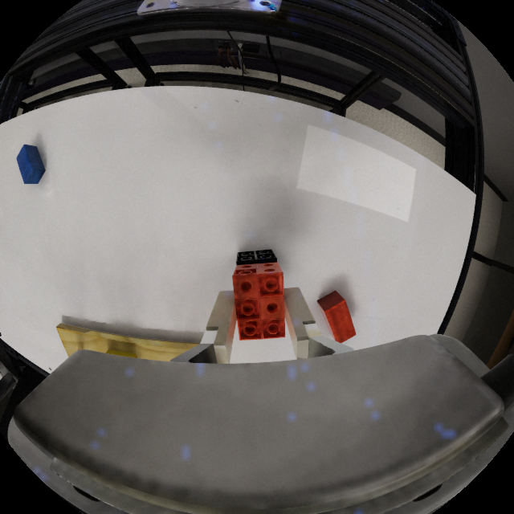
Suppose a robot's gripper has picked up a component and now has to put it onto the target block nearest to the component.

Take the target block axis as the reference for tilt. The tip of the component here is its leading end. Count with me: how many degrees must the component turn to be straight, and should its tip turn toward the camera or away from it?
5 degrees, toward the camera.

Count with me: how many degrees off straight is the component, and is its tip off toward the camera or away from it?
5 degrees, away from the camera.

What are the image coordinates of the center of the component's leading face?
(259, 292)

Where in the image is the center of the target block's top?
(259, 287)

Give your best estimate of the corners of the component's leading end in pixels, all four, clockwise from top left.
(236, 265), (278, 262), (280, 317), (242, 320)

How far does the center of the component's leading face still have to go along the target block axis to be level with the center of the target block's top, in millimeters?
Hard to tell from this far: roughly 0 to 15 mm. A closer look would help.

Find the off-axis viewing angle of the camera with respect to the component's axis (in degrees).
20

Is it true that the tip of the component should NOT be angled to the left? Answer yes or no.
no

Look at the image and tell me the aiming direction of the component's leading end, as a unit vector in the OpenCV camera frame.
[-0.01, -0.17, 0.98]

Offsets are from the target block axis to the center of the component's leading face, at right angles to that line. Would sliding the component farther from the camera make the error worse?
Yes

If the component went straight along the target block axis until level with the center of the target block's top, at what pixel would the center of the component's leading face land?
(259, 290)

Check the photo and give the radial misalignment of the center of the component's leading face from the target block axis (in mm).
3
